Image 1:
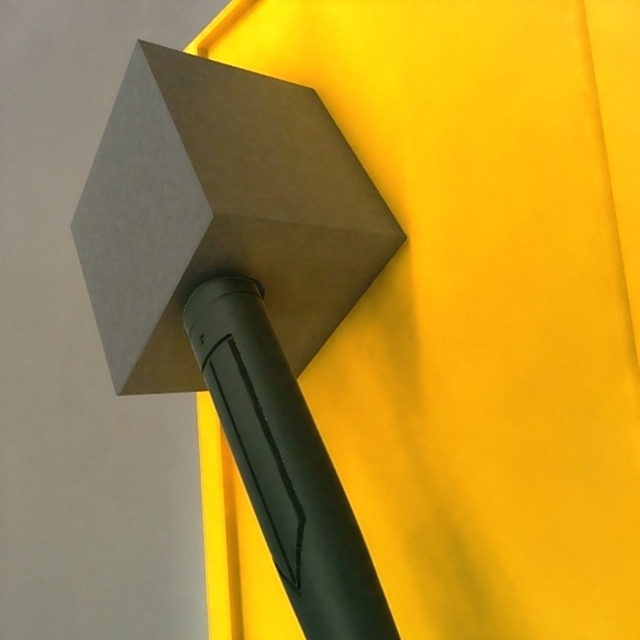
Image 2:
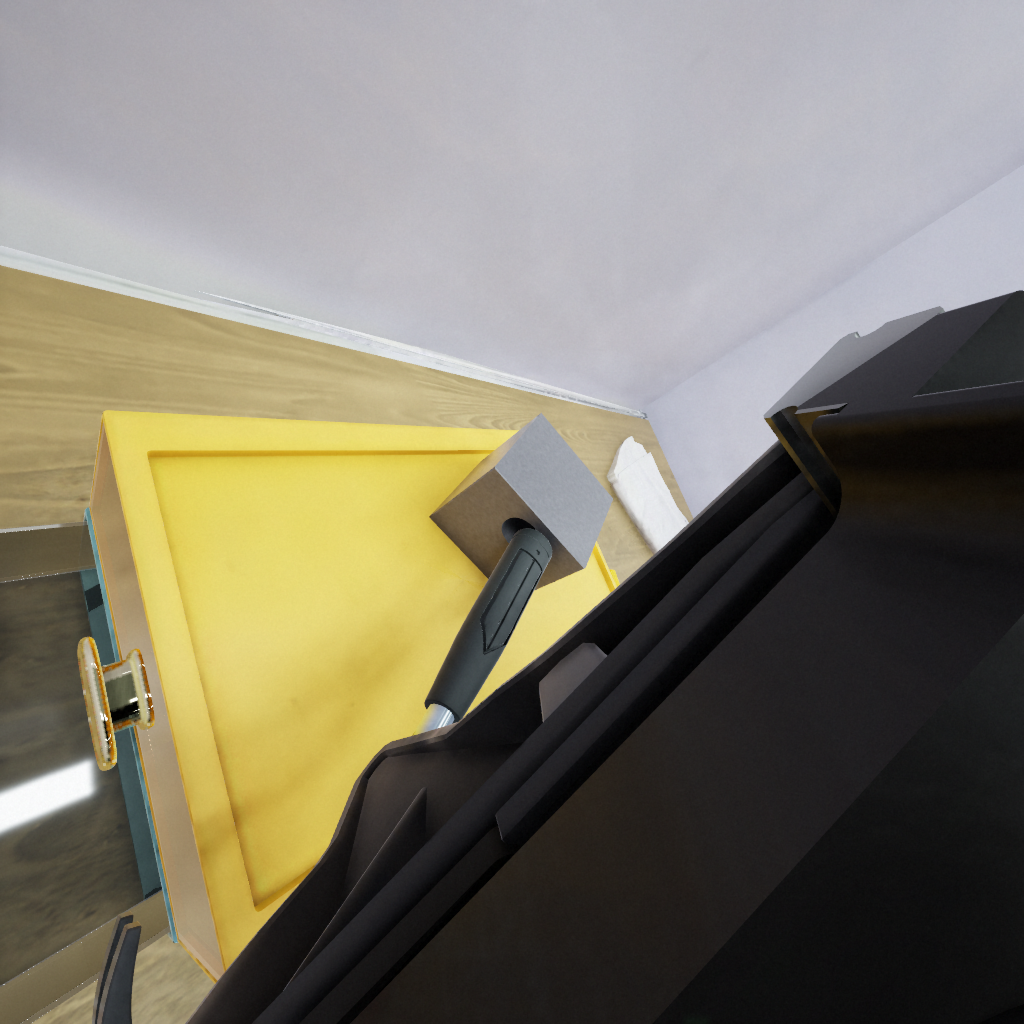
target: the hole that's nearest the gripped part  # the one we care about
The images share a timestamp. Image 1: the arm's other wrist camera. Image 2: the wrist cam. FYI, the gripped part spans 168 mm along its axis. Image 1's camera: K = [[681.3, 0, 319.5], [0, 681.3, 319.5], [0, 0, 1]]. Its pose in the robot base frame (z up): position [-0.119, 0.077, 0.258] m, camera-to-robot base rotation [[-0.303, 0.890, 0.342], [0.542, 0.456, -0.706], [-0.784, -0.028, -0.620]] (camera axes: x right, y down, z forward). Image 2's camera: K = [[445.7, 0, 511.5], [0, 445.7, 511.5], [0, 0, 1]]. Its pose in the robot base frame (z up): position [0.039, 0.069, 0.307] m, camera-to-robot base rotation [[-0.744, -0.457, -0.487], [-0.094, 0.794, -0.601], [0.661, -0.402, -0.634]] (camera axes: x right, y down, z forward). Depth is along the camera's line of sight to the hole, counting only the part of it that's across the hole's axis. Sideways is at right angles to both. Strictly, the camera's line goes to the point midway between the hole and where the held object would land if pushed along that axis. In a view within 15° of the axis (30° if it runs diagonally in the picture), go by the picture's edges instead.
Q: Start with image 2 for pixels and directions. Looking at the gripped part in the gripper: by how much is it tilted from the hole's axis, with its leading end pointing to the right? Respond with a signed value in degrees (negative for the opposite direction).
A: -0.5
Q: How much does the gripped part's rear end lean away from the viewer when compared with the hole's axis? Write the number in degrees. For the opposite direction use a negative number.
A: -0.2
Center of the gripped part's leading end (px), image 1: [217, 299]
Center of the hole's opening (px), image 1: [224, 310]
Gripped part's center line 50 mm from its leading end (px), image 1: [304, 517]
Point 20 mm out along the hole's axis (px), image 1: [254, 385]
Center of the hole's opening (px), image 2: [522, 537]
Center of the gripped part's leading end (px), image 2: [534, 542]
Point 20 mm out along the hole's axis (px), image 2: [504, 566]
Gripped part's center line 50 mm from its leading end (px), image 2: [486, 629]
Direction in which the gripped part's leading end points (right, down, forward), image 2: [0.37, -0.55, 0.75]
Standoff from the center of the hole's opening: 0.08 cm
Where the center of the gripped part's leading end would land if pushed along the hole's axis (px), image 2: [535, 541]
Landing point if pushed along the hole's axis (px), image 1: [216, 296]
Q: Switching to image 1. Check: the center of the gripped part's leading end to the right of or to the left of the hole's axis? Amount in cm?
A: Left, 0.05 cm
